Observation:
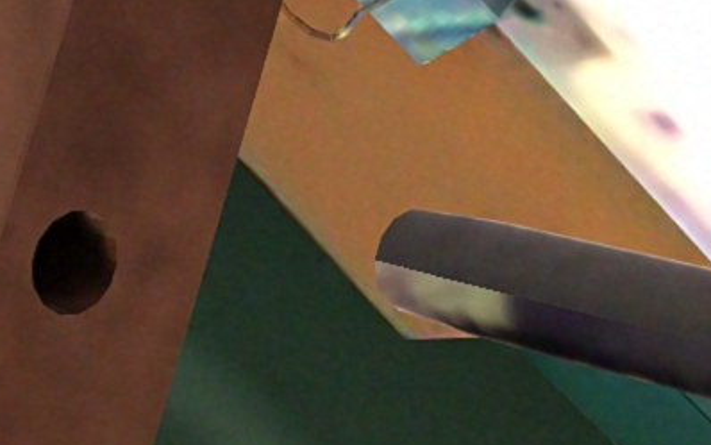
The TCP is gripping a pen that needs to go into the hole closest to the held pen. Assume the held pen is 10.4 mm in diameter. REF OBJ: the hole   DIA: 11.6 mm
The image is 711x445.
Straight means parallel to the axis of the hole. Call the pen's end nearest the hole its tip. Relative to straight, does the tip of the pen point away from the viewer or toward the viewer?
away
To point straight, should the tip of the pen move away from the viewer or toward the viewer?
toward
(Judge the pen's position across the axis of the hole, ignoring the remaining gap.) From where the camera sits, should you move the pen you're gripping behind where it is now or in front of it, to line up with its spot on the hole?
In front
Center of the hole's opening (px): (75, 262)
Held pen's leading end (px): (404, 257)
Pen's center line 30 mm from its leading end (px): (655, 319)
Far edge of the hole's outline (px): (115, 272)
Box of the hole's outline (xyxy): [31, 210, 117, 314]
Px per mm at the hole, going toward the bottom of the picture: 9.4
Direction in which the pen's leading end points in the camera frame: [-0.64, -0.08, 0.76]
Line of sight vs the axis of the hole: 39.0°
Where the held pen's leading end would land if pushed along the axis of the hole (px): (114, 186)
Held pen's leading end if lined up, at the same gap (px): (362, 349)
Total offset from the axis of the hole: 9 mm
